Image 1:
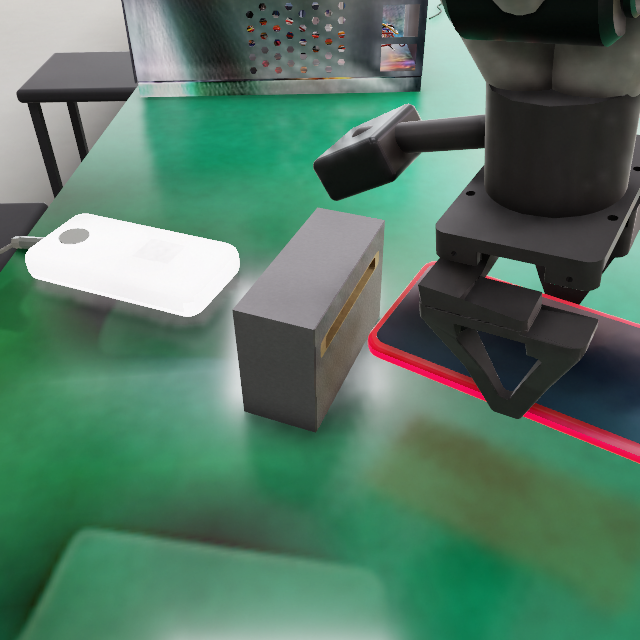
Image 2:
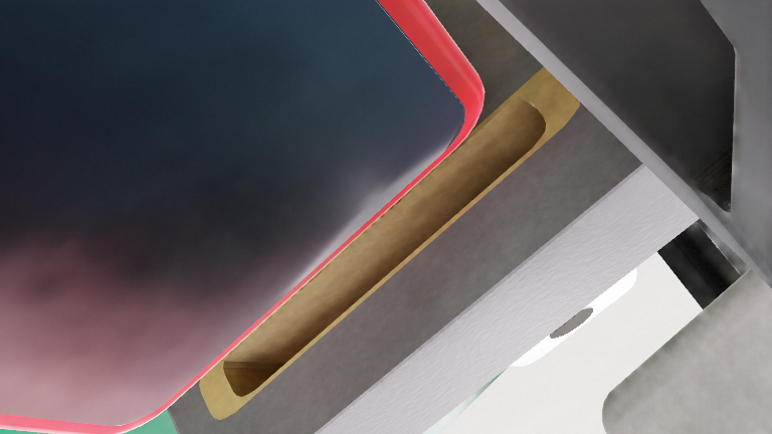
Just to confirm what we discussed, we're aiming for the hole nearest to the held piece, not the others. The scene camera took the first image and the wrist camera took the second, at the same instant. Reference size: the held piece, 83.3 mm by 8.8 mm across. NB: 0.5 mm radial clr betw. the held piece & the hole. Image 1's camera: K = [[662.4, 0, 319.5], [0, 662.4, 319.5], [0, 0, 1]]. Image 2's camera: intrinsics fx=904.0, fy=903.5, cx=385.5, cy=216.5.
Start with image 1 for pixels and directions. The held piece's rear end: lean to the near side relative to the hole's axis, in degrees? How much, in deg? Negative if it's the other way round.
8

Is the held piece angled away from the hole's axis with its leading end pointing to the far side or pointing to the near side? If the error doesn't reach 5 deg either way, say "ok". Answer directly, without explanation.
Far side

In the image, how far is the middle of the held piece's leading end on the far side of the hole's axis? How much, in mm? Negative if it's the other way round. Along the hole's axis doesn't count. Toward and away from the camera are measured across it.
-4

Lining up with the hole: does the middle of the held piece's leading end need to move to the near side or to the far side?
Far side

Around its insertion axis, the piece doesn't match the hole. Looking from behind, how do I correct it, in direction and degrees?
Clockwise by 6°

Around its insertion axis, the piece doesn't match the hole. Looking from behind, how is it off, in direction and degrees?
Counter-clockwise by 6°
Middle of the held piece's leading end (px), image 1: (397, 301)
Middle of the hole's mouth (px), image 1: (352, 299)
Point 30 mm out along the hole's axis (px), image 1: (402, 310)
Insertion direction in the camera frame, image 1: [-0.93, -0.22, 0.30]
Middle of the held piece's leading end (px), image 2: (299, 265)
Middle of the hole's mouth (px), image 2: (371, 257)
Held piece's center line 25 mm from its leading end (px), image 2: (214, 224)
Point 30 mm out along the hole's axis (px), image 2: (272, 236)
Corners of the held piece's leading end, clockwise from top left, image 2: (132, 388), (452, 98), (482, 131), (152, 426)
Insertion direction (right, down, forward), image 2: [0.53, 0.16, 0.84]
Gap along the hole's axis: 27 mm
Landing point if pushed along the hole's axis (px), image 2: (386, 281)
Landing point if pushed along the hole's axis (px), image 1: (352, 291)

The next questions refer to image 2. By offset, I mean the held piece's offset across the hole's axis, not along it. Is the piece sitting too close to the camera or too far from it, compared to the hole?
Too close
